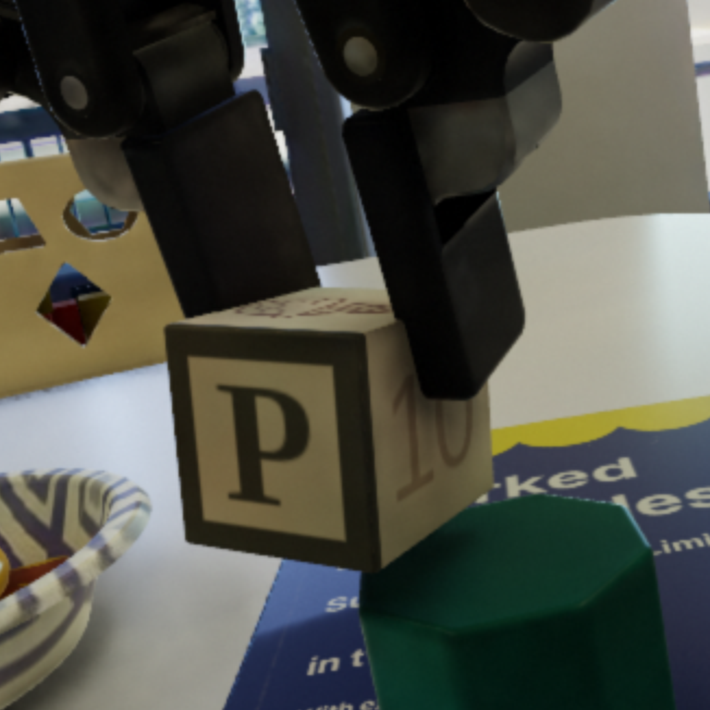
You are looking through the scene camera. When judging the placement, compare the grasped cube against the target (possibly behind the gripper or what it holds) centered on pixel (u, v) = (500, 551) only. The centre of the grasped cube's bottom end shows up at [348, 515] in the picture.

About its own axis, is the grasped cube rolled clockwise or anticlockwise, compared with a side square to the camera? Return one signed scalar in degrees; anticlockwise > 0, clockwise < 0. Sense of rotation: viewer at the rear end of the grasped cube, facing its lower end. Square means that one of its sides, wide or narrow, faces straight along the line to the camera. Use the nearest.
-36
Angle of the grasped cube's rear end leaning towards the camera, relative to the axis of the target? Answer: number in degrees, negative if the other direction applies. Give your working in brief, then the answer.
If it were straight, the grasped cube would be seen about 69° from end-on
It's seen about 70° from end-on
Its rear end leans 70 - 69 = 1° further from the camera, so its lower end points nearer to the camera
=> -1
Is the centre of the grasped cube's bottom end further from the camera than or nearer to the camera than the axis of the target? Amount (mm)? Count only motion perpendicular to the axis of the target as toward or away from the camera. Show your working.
Lower end at [348, 515], target at [500, 551]
Gap along the axis ≈ 7.8 mm
Pushed straight on, it lands at [358, 567]
Its miss has a component of 14.8 px further from the camera
Scale that way ≈ 3.14 px/mm
Offset = 14.8 / 3.14 = 4.7 mm
=> further, 4.7 mm
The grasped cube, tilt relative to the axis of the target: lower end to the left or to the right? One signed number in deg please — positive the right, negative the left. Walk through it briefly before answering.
Lower end at [348, 515]
20 mm back along its center line: [337, 370]
If it were straight, that would be at [319, 374]
The difference has a component of 17.7 px to the right
At about 7.76 px/mm, that's 17.7 / 7.76 = 2.3 mm
Its rear end leans asin(2.3 / 20) = 7° that way, so its lower end points to the left
=> -7
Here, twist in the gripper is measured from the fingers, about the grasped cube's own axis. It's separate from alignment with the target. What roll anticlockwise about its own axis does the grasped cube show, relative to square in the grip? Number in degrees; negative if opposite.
0
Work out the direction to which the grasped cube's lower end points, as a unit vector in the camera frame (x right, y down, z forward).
[0.04, 0.99, 0.16]
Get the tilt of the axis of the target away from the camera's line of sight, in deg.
65°
